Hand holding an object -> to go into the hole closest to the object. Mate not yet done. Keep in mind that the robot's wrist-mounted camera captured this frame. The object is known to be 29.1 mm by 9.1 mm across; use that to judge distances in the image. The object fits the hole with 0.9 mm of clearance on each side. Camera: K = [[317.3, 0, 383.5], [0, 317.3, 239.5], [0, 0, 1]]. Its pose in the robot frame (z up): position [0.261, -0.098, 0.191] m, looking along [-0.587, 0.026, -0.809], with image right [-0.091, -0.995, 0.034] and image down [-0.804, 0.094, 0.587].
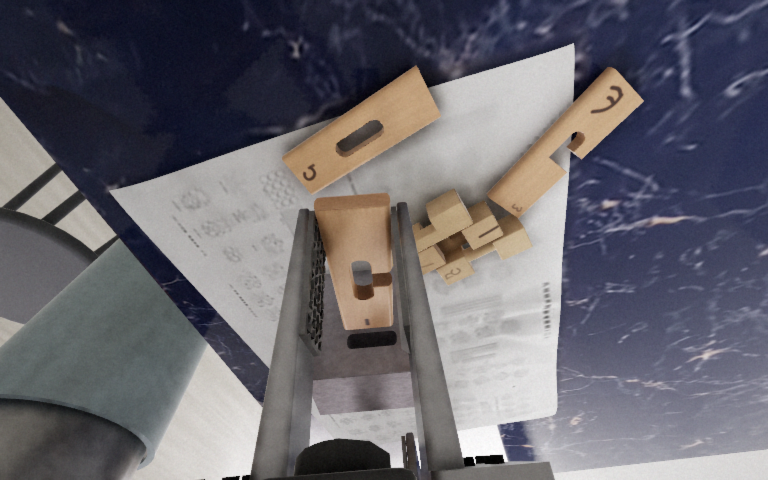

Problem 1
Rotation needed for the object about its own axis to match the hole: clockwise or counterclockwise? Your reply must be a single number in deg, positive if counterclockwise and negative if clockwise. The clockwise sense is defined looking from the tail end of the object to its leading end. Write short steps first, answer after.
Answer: Across its leading end, its midline runs from [343, 323] to [393, 319]
Matched to the hole, that would run from [343, 323] to [393, 320]
So it's rolled about 2° counterclockwise
Answer: -2
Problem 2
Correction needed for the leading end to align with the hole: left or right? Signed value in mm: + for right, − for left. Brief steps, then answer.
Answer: Leading end at [368, 321], hole at [371, 339]
Gap along the axis ≈ 17.2 mm
Pushed straight in, it lands at [371, 339]
Its miss has a component of 0.2 px left
Scale that way ≈ 1.62 px/mm
Offset = 0.2 / 1.62 = 0.1 mm
Answer: 0.1
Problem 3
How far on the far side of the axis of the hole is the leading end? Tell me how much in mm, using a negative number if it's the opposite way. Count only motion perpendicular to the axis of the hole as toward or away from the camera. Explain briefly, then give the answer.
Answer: Leading end at [368, 321], hole at [371, 339]
Gap along the axis ≈ 17.2 mm
Pushed straight in, it lands at [371, 339]
Its miss has a component of 0.2 px to the near side
Scale that way ≈ 1.34 px/mm
Offset = 0.2 / 1.34 = 0.1 mm
Answer: -0.1
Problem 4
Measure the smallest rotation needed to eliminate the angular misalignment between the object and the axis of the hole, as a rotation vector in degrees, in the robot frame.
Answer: [0, 10, 3]
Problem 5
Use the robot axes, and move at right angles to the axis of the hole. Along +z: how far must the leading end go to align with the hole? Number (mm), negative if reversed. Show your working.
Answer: Move right ≈ 0.1 mm, along [0.00, -0.99, -0.15]
Move to the far side ≈ 0.2 mm, along [0.00, 0.15, -0.99]
z: 0.1 × -0.15 + 0.2 × -0.99 = -0.2 mm
Answer: -0.2
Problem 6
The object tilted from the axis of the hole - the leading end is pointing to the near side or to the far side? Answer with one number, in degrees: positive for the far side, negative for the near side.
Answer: 10
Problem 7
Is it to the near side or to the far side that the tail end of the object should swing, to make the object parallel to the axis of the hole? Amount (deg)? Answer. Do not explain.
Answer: Far side, 10 degrees
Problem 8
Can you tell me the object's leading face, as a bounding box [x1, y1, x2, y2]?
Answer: [343, 313, 393, 330]
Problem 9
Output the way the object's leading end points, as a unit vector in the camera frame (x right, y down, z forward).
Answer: [0.03, 0.70, 0.72]
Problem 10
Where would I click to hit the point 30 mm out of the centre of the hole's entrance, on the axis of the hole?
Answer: [365, 306]
